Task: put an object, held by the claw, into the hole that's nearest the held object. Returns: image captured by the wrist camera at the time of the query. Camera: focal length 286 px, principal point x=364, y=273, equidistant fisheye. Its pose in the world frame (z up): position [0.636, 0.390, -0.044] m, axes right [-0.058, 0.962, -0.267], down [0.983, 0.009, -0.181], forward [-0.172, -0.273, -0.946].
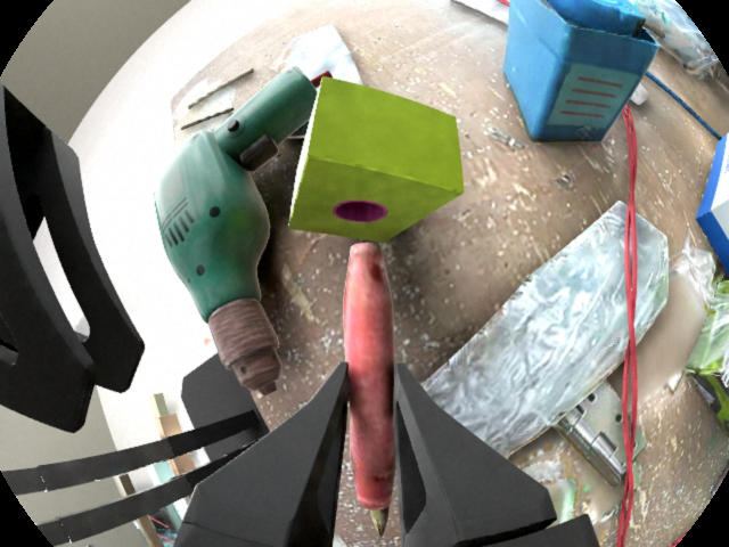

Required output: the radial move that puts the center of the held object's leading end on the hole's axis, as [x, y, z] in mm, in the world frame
[0.0, -3.0, 0.9]

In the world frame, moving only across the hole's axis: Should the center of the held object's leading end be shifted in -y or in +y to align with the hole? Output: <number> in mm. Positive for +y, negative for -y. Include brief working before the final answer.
Move right ≈ -3.1 mm, along [0.00, 0.96, -0.29]
Move away from the camera ≈ 0.0 mm, along [0.00, -0.29, -0.96]
y: -3.1 × 0.96 + 0.0 × -0.29 = -3.0 mm
Answer: -3.0

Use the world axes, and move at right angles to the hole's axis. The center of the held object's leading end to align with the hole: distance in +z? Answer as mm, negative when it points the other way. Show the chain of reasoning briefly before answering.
Move right ≈ -3.1 mm, along [0.00, 0.96, -0.29]
Move away from the camera ≈ 0.0 mm, along [0.00, -0.29, -0.96]
z: -3.1 × -0.29 + 0.0 × -0.96 = 0.9 mm
Answer: 0.9

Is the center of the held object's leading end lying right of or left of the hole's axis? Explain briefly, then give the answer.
Leading end at x=365, y=247, hole at x=359, y=212
Gap along the axis ≈ 15.5 mm
Pushed straight in, it lands at x=367, y=212
Its miss has a component of 7.3 px right
Scale that way ≈ 2.32 px/mm
Offset = 7.3 / 2.32 = 3.1 mm
Answer: right

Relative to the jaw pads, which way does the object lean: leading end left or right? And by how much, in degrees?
left, 3°

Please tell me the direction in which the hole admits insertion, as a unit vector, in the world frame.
[-1.00, 0.00, 0.00]
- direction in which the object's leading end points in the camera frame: [-0.03, -0.98, 0.18]
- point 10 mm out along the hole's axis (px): x=358, y=234
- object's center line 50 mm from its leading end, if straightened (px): x=358, y=369
